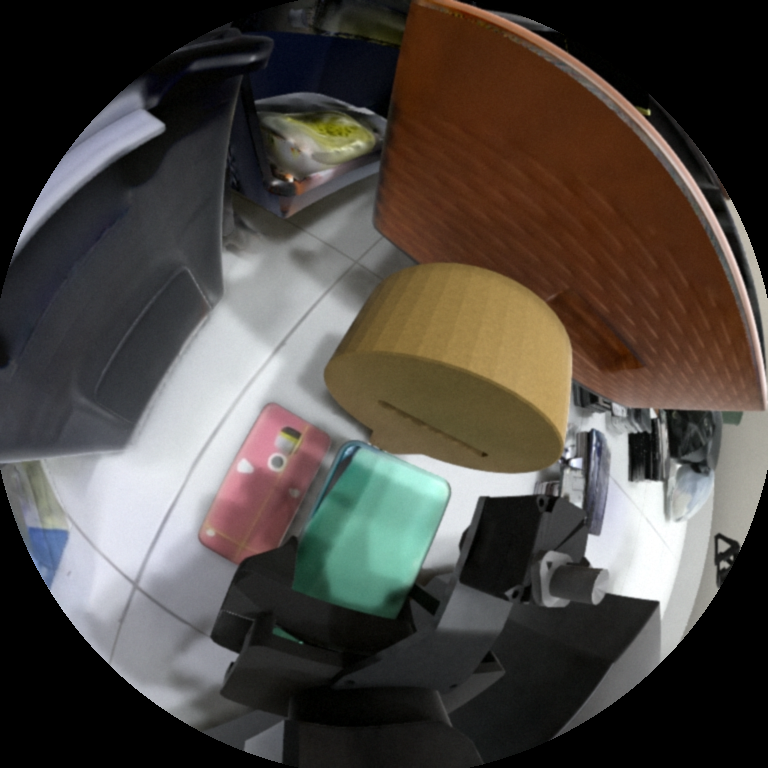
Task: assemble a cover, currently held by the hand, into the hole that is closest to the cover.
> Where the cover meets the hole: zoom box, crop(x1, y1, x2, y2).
crop(260, 380, 540, 660)
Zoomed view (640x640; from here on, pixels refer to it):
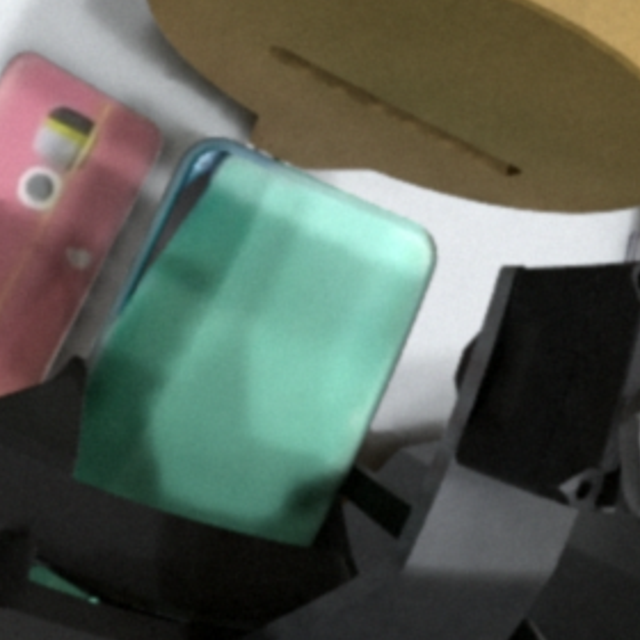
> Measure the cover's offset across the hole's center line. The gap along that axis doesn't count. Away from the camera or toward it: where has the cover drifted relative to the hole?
Away from it
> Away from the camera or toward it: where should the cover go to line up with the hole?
Toward it
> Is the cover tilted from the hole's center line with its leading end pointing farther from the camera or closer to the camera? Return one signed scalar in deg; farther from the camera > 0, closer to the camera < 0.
-1
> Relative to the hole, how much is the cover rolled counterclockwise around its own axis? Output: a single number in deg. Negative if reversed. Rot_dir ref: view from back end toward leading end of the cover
1
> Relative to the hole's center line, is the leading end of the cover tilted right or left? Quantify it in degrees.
0 degrees
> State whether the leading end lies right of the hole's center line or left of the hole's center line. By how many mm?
12.5 mm left
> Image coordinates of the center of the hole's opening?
(402, 117)
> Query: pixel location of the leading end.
(327, 184)
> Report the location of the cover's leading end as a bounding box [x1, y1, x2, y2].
[215, 133, 430, 228]
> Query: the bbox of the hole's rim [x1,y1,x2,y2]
[265, 46, 522, 175]
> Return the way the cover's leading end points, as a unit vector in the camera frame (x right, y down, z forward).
[0.39, -0.84, 0.38]
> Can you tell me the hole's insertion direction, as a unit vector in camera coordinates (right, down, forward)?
[0.40, -0.83, 0.39]
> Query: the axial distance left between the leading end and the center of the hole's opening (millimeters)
22.9
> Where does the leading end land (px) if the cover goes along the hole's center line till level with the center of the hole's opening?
(357, 111)
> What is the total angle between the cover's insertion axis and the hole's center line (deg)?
1
